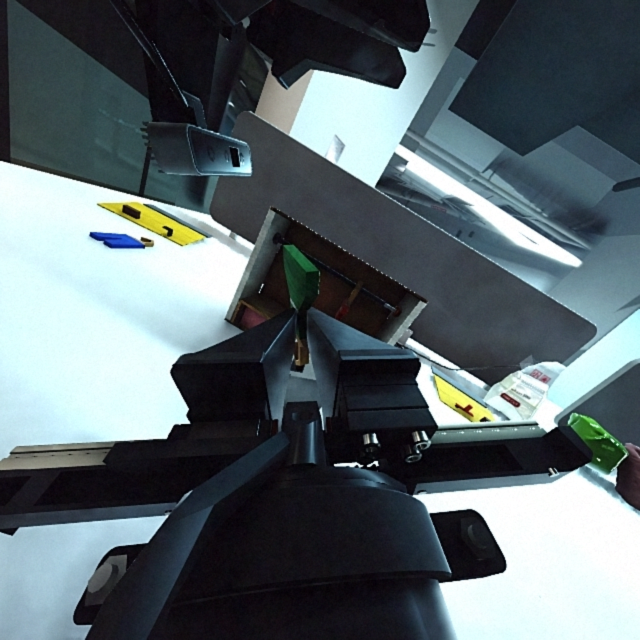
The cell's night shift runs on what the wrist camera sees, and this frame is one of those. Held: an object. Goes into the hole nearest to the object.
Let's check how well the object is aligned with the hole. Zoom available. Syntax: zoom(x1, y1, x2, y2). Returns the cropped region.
zoom(210, 280, 380, 450)
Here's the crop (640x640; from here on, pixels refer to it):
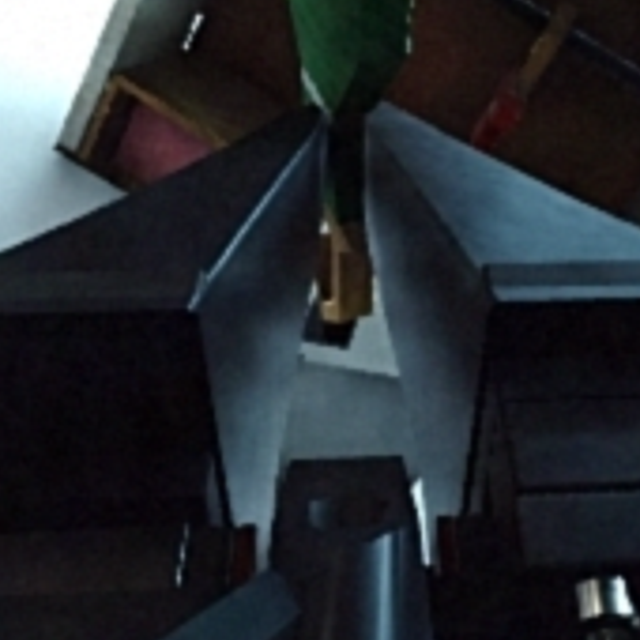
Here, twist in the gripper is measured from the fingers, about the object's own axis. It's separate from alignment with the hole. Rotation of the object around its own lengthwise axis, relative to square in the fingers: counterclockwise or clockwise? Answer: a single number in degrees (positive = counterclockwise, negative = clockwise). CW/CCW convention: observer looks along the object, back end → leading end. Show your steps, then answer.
Across its leading end, its midline runs from (323, 321) to (355, 312)
Square in the fingers, that would run from (322, 317) to (356, 316)
So it's rolled about 18° counterclockwise
So: 18
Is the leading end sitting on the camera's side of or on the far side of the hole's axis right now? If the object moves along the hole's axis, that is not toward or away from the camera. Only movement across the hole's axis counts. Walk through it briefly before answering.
Leading end at (339, 316), hole at (339, 297)
Gap along the axis ≈ 5.8 mm
Pushed straight in, it lands at (339, 335)
Its miss has a component of 38.3 px towards the camera
Scale that way ≈ 3.4 px/mm
Offset = 38.3 / 3.4 = 11.3 mm
So: camera's side
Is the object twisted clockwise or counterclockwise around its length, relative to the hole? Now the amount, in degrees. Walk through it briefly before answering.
Across its leading end, its midline runs from (323, 321) to (355, 312)
Matched to the hole, that would run from (323, 313) to (355, 319)
So it's rolled about 33° counterclockwise
So: 33° counterclockwise
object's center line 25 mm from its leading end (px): (338, 225)
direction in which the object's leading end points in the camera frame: [-0.05, 0.81, 0.58]
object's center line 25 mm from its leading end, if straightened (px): (337, 224)
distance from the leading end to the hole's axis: 11.3 mm
